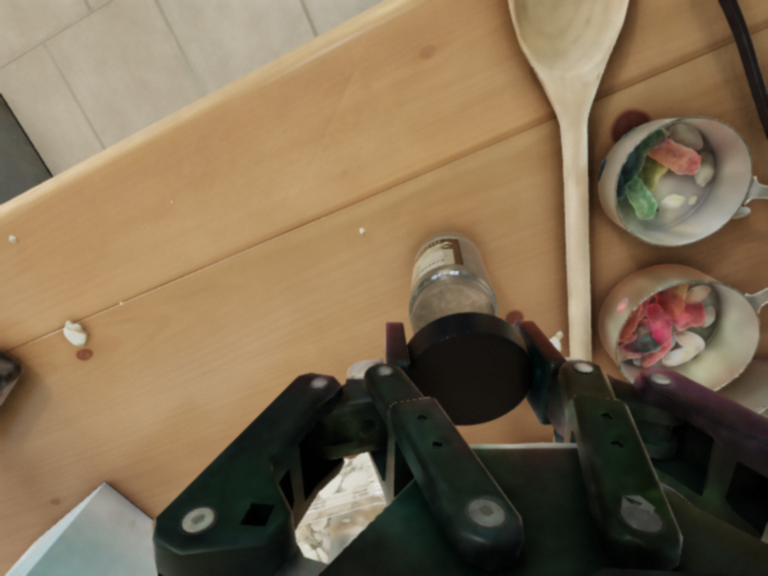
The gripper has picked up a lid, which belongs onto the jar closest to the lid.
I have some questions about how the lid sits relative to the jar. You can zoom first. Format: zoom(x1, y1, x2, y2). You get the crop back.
zoom(390, 240, 600, 450)
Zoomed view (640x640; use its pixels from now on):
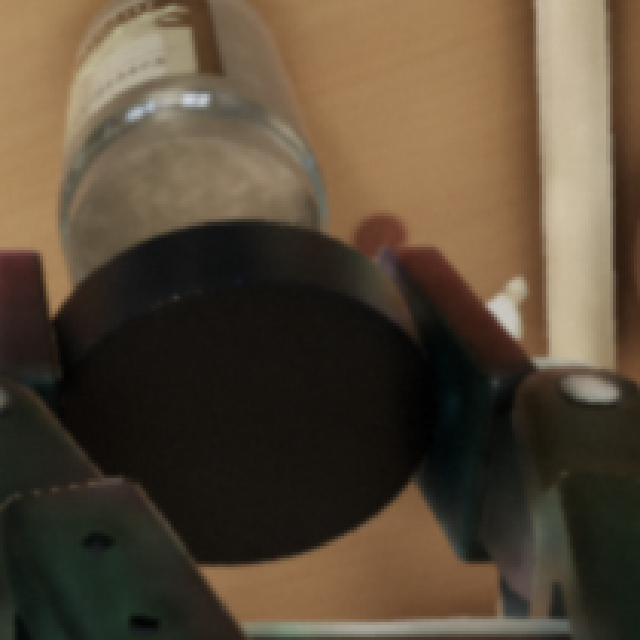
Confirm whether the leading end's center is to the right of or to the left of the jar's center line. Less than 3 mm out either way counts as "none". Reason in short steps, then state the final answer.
Leading end at (224, 369), jar at (196, 258)
Gap along the axis ≈ 31.5 mm
Pushed straight on, it lands at (209, 254)
Its miss has a component of 13.7 px to the right
Scale that way ≈ 7.38 px/mm
Offset = 13.7 / 7.38 = 1.9 mm
Answer: none
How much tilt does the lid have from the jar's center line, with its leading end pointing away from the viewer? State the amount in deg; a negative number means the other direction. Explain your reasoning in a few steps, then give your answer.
Leading end at (224, 369)
10 mm back along its center line: (238, 432)
If it were straight, that would be at (230, 415)
The difference has a component of 18.7 px away from the viewer
At about 7.97 px/mm, that's 18.7 / 7.97 = 2.3 mm
Its back end leans asin(2.3 / 10) = 13° that way, so its leading end points toward the viewer
Answer: -13
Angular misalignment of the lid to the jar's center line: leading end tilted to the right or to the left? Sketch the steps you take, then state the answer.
Leading end at (224, 369)
10 mm back along its center line: (238, 432)
If it were straight, that would be at (230, 415)
The difference has a component of 6.1 px to the right
At about 9.3 px/mm, that's 6.1 / 9.3 = 0.7 mm
Its back end leans asin(0.7 / 10) = 4° that way, so its leading end points to the left
Answer: Left
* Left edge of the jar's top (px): (66, 272)
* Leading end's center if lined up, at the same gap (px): (208, 374)
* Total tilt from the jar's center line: 14°
